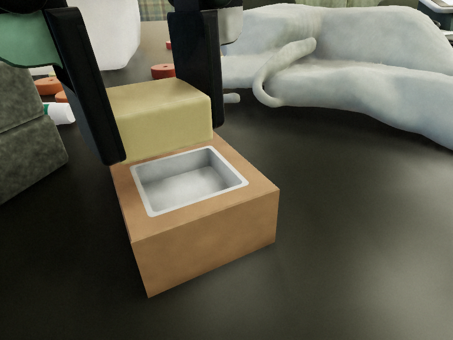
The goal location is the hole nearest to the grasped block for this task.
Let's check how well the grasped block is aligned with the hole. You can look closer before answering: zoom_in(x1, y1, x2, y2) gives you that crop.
zoom_in(40, 30, 290, 280)
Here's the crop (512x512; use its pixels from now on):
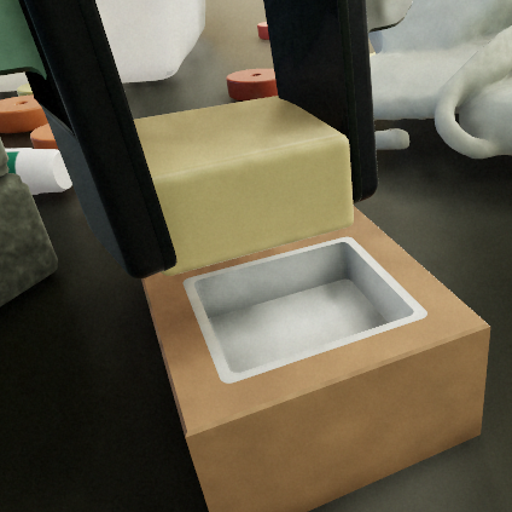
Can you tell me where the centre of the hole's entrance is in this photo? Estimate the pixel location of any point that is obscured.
[298, 296]
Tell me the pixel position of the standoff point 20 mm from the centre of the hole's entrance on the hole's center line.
[285, 198]
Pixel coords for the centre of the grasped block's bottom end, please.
[239, 217]
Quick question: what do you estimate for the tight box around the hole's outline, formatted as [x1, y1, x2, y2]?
[192, 240, 417, 375]
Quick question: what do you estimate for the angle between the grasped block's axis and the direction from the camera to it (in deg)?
65°
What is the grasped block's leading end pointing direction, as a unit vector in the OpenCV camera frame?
[0.03, 0.83, 0.55]
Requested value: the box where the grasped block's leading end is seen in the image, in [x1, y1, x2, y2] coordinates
[132, 171, 357, 282]
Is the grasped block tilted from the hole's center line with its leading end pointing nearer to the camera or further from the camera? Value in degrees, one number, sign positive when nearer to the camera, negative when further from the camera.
0
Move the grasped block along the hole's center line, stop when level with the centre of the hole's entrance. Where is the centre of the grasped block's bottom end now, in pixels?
[252, 289]
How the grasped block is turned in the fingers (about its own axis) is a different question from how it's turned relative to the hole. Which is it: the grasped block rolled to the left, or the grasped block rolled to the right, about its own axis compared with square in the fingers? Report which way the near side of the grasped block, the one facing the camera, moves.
Left
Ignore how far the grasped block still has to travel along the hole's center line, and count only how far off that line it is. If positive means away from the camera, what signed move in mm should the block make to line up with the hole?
-5 mm
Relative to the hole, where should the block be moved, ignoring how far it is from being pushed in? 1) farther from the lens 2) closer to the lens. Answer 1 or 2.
2
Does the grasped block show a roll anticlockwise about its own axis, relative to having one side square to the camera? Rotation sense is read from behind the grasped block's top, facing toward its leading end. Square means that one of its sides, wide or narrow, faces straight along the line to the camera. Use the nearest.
Yes
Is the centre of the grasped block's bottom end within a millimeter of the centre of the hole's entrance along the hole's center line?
No
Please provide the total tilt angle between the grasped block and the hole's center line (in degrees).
0°
